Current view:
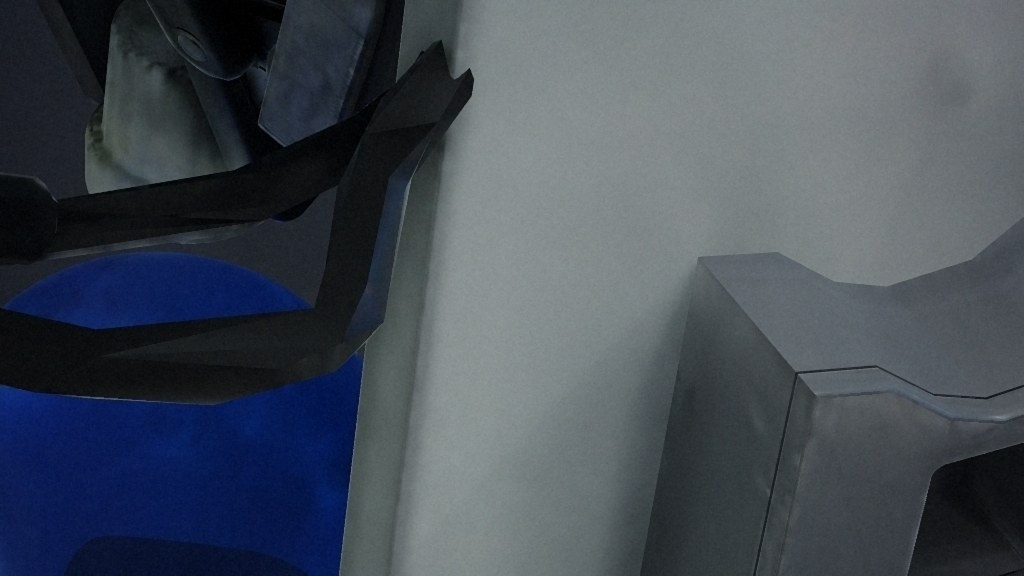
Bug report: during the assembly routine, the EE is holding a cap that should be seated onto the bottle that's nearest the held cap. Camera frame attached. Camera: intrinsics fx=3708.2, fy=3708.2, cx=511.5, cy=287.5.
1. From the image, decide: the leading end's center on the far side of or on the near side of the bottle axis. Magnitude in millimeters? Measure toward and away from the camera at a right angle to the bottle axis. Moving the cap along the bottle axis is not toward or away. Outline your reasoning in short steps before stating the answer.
Leading end at (186, 178), bottle at (166, 285)
Gap along the axis ≈ 15.0 mm
Pushed straight on, it lands at (179, 271)
Its miss has a component of 14.0 px to the far side
Scale that way ≈ 4.82 px/mm
Offset = 14.0 / 4.82 = 2.9 mm
So: 2.9 mm to the far side

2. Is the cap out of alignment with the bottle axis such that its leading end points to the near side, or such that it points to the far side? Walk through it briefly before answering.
If it were straight, the cap would be seen about 53° from end-on
It's seen about 49° from end-on
Its top leans 53 - 49 = 4° to the near side, so its leading end points to the far side
So: far side

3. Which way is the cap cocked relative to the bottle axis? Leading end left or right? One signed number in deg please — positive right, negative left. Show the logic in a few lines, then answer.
Leading end at (186, 178)
10 mm back along its center line: (188, 117)
If it were straight, that would be at (190, 114)
The difference has a component of 2.1 px left
At about 8.06 px/mm, that's 2.1 / 8.06 = 0.3 mm
Its top leans asin(0.3 / 10) = 2° that way, so its leading end points right
So: 2

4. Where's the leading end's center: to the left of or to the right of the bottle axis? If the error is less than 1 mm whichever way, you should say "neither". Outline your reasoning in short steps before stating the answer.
Leading end at (186, 178), bottle at (166, 285)
Gap along the axis ≈ 15.0 mm
Pushed straight on, it lands at (179, 271)
Its miss has a component of 12.1 px right
Scale that way ≈ 7.82 px/mm
Offset = 12.1 / 7.82 = 1.5 mm
So: right

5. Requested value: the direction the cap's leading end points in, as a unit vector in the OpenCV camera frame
[-0.08, 0.74, 0.67]

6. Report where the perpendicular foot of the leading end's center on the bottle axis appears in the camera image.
(173, 191)
